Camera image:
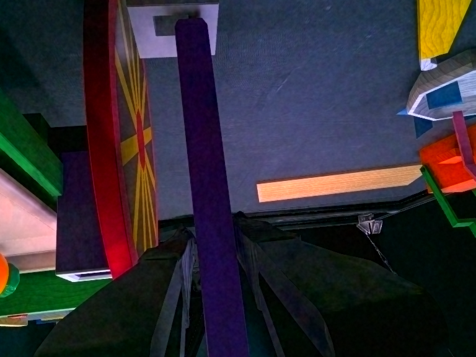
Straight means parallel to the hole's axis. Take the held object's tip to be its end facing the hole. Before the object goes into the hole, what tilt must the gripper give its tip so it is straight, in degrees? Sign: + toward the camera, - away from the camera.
+2°

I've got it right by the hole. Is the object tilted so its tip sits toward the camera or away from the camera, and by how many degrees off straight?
Tip away from the camera, 2°

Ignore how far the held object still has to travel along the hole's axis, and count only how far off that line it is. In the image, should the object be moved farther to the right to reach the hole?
No

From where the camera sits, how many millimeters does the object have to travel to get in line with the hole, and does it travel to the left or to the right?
7.1 mm, to the left

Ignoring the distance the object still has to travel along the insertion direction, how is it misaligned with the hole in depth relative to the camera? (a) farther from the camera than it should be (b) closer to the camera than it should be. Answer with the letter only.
b
